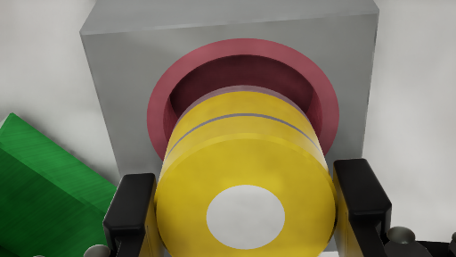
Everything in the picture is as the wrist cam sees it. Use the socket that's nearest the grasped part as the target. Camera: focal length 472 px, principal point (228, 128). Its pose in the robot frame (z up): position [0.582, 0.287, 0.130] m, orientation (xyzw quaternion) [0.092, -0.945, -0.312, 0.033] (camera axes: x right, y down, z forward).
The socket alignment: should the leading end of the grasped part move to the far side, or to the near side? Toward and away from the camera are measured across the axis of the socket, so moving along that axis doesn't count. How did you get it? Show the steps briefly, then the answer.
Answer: Leading end at (242, 154), socket at (242, 125)
Gap along the axis ≈ 7.3 mm
Pushed straight in, it lands at (242, 136)
Its miss has a component of 10.7 px to the far side
Scale that way ≈ 3.02 px/mm
Offset = 10.7 / 3.02 = 3.5 mm
Answer: near side

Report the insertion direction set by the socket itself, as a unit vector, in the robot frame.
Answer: [0.00, 0.00, -1.00]

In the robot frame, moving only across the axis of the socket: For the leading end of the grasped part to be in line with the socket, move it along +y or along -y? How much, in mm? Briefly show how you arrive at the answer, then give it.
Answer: Move right ≈ 0.3 mm, along [-0.97, -0.25, 0.00]
Move to the far side ≈ -3.5 mm, along [-0.25, 0.97, 0.00]
y: 0.3 × -0.25 + -3.5 × 0.97 = -3.5 mm
Answer: -y, 3.5 mm

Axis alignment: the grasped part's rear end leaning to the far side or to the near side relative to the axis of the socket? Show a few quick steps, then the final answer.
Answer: If it were straight, the grasped part would be seen about 40° from end-on
It's seen about 29° from end-on
Its rear end leans 40 - 29 = 11° to the near side, so its leading end points to the far side
Answer: near side

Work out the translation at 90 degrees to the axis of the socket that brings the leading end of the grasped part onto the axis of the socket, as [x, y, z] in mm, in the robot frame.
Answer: [0.6, -3.5, 0.0]

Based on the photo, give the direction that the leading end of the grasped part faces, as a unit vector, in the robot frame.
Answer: [-0.05, 0.18, -0.98]
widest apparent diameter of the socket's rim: 160 px
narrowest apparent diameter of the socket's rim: 129 px
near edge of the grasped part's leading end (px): (239, 84)
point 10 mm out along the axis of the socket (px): (243, 150)
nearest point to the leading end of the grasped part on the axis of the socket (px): (243, 143)
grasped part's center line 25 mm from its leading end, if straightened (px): (246, 229)
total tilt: 11°
